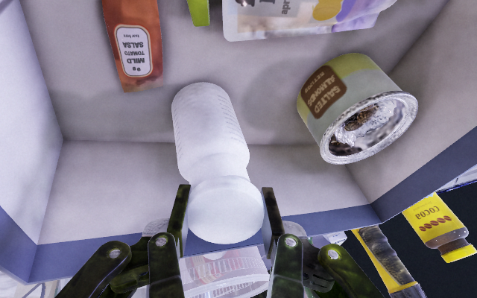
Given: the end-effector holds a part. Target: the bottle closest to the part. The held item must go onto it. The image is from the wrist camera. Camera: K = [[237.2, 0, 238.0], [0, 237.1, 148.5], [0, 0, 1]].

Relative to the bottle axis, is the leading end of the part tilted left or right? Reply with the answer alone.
right
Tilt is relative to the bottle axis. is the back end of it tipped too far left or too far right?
left
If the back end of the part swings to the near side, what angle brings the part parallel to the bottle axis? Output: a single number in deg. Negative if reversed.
-20.4
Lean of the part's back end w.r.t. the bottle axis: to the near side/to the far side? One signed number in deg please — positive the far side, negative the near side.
-20.4
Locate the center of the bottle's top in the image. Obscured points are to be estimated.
(222, 192)
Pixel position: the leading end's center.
(225, 205)
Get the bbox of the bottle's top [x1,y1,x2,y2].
[191, 175, 251, 207]
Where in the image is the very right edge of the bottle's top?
(251, 185)
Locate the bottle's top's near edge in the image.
(218, 176)
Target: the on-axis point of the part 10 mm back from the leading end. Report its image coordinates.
(225, 217)
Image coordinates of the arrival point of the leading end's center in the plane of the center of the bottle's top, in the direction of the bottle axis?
(221, 189)
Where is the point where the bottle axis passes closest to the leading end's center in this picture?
(225, 208)
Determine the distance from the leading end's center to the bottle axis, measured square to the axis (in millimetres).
4.7
